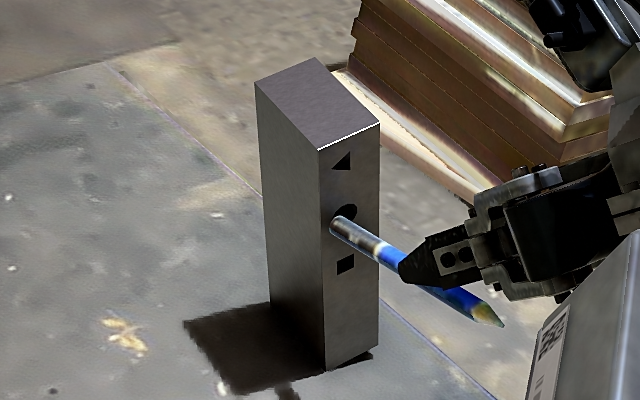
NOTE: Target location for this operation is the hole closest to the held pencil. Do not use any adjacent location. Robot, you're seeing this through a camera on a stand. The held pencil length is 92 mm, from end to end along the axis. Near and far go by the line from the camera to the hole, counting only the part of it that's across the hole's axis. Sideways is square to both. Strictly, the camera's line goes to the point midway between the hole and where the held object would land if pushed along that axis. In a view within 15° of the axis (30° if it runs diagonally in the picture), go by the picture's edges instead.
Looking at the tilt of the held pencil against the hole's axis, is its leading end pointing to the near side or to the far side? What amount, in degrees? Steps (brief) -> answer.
If it were straight, the held pencil would be seen about 54° from end-on
It's seen about 49° from end-on
Its tail end leans 54 - 49 = 5° to the near side, so its leading end points to the far side
So: Far side, 5 degrees
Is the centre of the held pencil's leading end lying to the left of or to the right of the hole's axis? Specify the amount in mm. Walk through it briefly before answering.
Leading end at (337, 224), hole at (344, 215)
Gap along the axis ≈ 1.7 mm
Pushed straight in, it lands at (334, 222)
Its miss has a component of 11.8 px left
Scale that way ≈ 2.5 px/mm
Offset = 11.8 / 2.5 = 4.7 mm
So: Left, 4.7 mm
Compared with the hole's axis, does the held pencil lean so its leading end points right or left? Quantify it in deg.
Left, 13 degrees
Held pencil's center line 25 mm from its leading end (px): (378, 250)
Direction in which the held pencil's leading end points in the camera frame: [-0.64, -0.38, 0.67]
